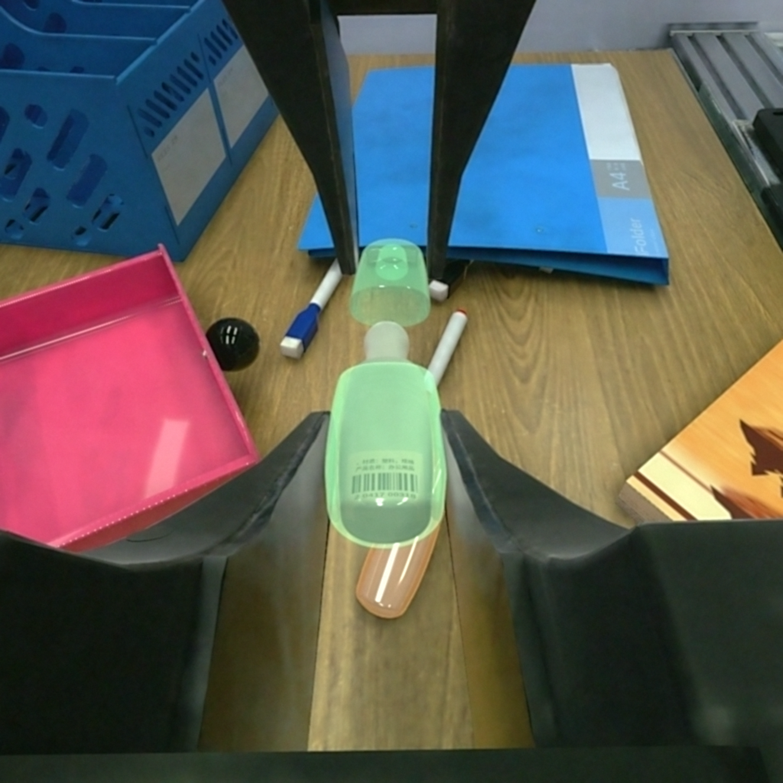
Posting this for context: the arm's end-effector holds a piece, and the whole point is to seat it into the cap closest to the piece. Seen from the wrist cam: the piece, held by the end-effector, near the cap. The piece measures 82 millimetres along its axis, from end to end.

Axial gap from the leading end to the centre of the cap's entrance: 4.8 mm
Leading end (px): [386, 321]
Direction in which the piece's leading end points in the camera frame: [0.00, -0.59, 0.81]
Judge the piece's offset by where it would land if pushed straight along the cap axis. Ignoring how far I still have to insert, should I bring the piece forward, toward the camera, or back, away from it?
I should bring it forward.
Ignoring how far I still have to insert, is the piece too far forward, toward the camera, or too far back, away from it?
It's too far back.
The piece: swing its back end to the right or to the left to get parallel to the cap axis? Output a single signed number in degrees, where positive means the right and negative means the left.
-2
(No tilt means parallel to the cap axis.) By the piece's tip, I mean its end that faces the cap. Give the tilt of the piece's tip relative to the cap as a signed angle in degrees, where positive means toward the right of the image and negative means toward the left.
-2°
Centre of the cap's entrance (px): [389, 307]
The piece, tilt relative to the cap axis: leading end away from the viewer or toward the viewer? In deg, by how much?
Away, 3°
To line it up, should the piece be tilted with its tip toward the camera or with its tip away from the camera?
Tilt it 3° with its tip toward the camera.
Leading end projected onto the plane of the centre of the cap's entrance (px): [387, 313]
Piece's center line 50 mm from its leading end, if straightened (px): [379, 434]
